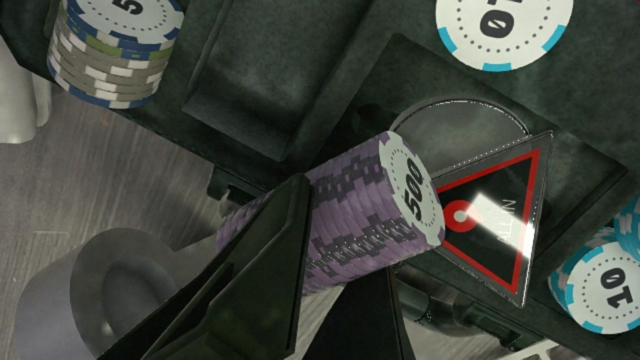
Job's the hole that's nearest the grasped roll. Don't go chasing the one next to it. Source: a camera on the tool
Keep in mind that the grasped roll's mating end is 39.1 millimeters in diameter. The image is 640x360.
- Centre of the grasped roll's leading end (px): (254, 260)
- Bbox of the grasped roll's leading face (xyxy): [215, 210, 289, 312]
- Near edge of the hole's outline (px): (106, 320)
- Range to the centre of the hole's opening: 25.7 cm
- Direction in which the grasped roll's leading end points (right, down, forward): [-0.79, 0.41, 0.46]
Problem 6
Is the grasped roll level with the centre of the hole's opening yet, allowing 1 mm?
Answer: No
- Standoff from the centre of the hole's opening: 64.6 mm
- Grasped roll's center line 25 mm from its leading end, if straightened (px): (309, 232)
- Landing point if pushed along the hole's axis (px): (136, 319)
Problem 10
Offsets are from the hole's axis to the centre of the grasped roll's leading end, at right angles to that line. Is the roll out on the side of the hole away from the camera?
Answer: No
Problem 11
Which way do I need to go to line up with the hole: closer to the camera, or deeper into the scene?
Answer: Deeper into the scene.
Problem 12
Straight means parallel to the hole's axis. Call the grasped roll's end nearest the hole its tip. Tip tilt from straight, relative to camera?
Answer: 3° away from the camera.
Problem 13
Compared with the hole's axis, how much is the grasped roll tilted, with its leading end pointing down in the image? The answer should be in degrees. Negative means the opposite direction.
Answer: -1
